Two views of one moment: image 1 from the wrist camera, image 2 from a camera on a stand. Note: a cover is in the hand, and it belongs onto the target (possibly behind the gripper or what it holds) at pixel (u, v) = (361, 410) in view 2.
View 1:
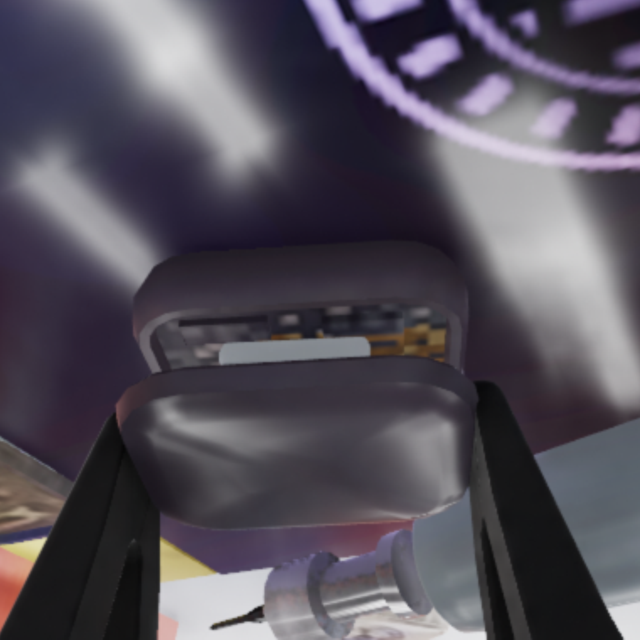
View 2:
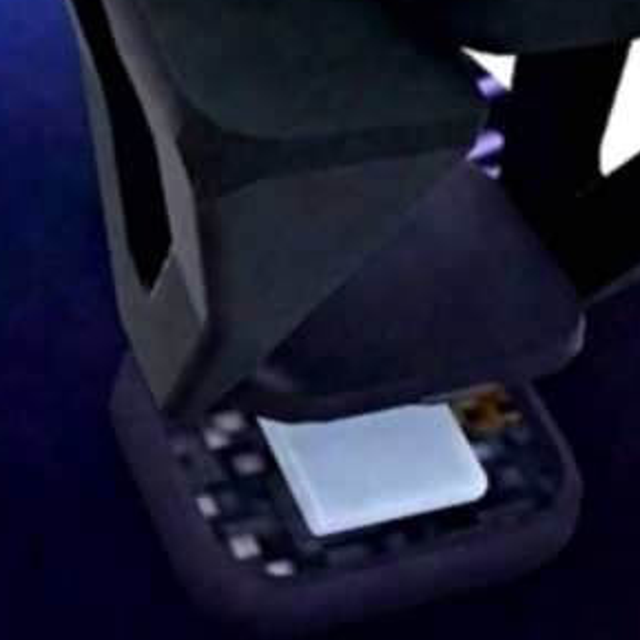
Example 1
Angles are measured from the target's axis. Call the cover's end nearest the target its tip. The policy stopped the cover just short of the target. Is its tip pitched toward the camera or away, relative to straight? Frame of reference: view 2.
Its tip is pitched toward the camera.
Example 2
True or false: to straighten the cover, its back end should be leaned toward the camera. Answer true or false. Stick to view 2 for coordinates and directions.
true
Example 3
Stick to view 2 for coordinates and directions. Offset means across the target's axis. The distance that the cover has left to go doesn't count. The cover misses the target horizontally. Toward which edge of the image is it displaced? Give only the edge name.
left
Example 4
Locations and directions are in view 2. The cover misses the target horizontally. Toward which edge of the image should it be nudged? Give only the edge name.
right
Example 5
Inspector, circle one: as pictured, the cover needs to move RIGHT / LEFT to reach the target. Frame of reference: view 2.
Right
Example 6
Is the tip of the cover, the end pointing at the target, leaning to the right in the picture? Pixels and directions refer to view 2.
Yes
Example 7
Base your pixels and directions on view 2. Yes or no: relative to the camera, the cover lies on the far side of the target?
Yes
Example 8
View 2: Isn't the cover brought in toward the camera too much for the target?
No
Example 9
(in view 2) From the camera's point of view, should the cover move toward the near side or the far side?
Toward the near side.
